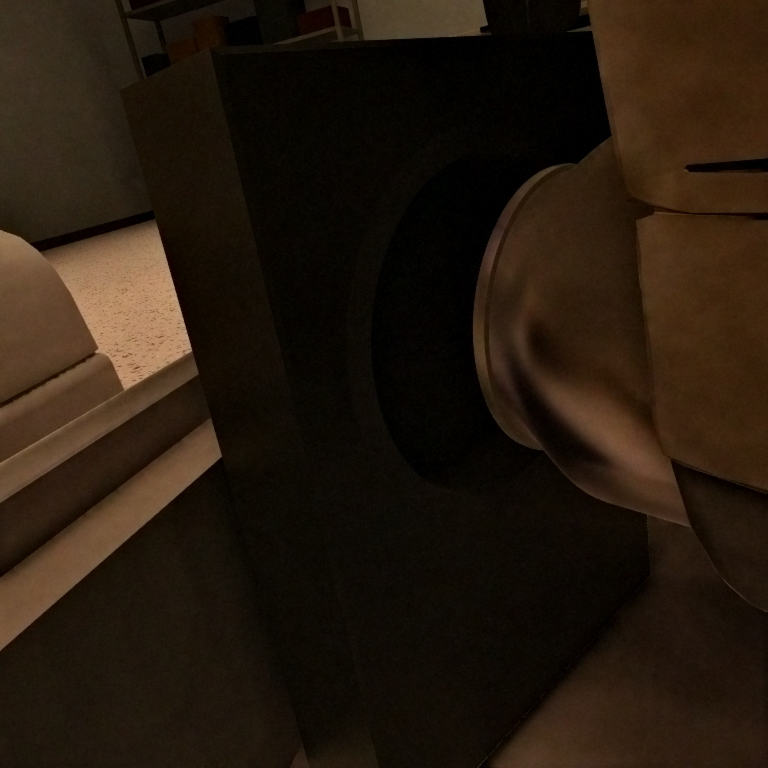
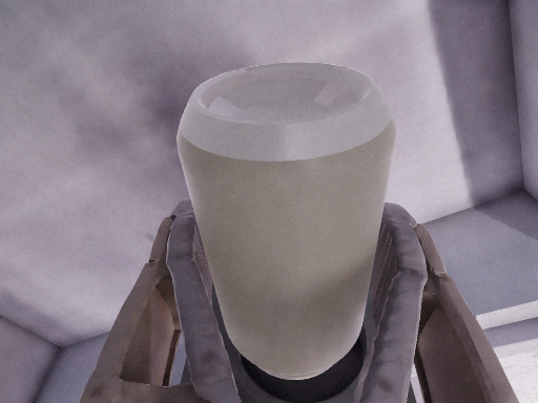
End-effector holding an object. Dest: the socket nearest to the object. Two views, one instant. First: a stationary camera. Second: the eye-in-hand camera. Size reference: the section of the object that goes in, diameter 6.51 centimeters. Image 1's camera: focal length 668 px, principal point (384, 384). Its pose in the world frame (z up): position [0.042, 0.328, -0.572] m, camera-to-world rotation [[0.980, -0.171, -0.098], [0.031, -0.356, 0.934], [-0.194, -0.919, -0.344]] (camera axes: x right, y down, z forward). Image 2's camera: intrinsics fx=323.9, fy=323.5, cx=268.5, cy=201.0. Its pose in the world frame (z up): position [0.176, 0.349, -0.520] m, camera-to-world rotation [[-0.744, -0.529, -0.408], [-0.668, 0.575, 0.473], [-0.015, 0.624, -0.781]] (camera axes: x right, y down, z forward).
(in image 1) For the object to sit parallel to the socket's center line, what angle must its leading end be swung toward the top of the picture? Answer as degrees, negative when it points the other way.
-1
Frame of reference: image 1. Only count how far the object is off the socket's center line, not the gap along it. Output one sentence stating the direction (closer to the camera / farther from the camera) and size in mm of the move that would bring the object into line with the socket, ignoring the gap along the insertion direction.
Move it 2.4 mm closer to the camera.
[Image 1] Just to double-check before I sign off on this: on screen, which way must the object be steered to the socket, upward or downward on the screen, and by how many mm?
Downward, 4.5 mm
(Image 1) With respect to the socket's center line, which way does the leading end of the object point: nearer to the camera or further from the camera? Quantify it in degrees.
nearer, 1°
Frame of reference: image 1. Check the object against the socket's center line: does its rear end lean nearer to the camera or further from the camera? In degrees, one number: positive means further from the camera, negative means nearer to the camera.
+1
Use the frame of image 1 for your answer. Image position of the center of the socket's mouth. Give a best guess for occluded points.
(496, 329)
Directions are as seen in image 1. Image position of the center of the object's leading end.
(558, 311)
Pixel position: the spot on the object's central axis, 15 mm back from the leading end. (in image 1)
(632, 317)
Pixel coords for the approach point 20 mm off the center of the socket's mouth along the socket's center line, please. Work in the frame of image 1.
(583, 336)
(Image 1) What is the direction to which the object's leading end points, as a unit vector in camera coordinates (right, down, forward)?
[-0.69, -0.15, 0.71]
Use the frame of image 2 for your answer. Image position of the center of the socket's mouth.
(300, 332)
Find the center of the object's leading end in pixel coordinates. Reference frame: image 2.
(293, 325)
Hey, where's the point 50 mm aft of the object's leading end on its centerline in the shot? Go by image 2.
(290, 258)
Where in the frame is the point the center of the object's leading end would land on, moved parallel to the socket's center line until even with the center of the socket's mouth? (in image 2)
(293, 338)
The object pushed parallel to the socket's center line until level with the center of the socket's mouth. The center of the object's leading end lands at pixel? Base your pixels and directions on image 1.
(505, 308)
